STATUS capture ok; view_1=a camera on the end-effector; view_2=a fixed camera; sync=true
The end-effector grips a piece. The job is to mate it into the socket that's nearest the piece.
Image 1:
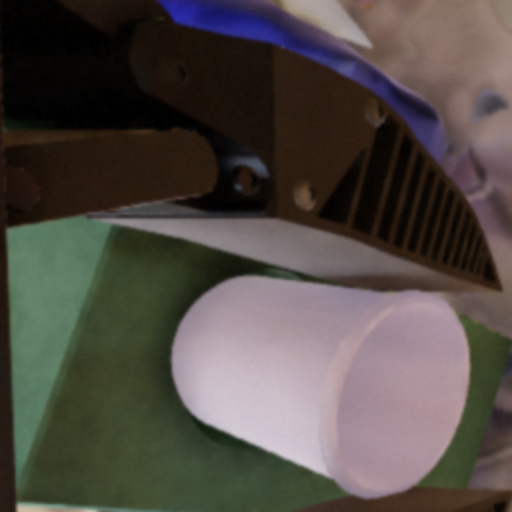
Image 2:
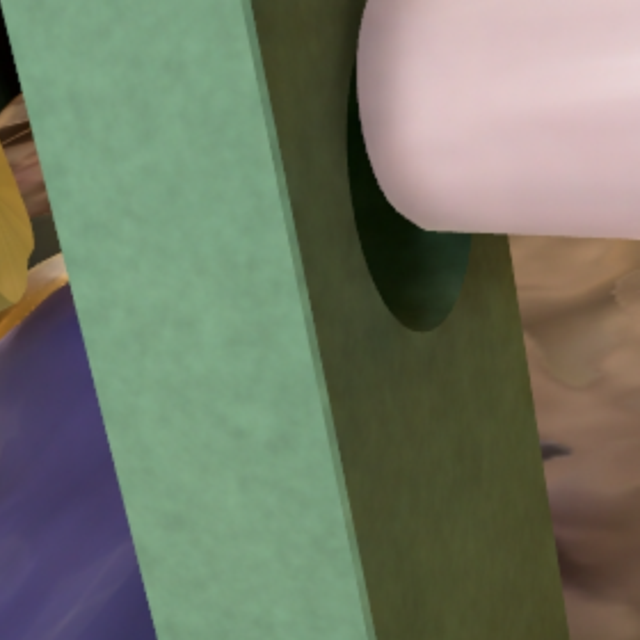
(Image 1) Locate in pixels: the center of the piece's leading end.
(235, 350)
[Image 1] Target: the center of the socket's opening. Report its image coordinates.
(264, 360)
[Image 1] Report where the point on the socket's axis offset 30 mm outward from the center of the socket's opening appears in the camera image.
(394, 395)
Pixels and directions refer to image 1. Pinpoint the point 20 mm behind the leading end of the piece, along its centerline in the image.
(325, 375)
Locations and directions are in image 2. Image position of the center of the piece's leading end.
(408, 96)
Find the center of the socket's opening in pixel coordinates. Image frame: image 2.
(416, 167)
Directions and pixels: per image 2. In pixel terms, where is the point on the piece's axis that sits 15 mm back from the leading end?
(543, 77)
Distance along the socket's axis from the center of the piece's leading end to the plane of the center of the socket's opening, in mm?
0.3 mm
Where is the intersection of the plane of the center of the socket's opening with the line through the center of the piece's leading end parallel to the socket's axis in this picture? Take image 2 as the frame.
(405, 96)
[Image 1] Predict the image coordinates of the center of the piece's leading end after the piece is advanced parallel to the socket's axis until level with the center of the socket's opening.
(234, 349)
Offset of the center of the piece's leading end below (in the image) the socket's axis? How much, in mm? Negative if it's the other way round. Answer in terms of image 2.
-8.0
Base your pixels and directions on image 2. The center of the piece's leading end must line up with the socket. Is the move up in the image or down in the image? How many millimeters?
8.0 mm down
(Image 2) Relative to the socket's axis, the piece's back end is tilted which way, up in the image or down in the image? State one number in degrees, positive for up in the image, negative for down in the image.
-1
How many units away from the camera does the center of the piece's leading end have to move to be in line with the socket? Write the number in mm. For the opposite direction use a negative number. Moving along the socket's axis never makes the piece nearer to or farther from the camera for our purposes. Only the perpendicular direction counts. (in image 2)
1.2
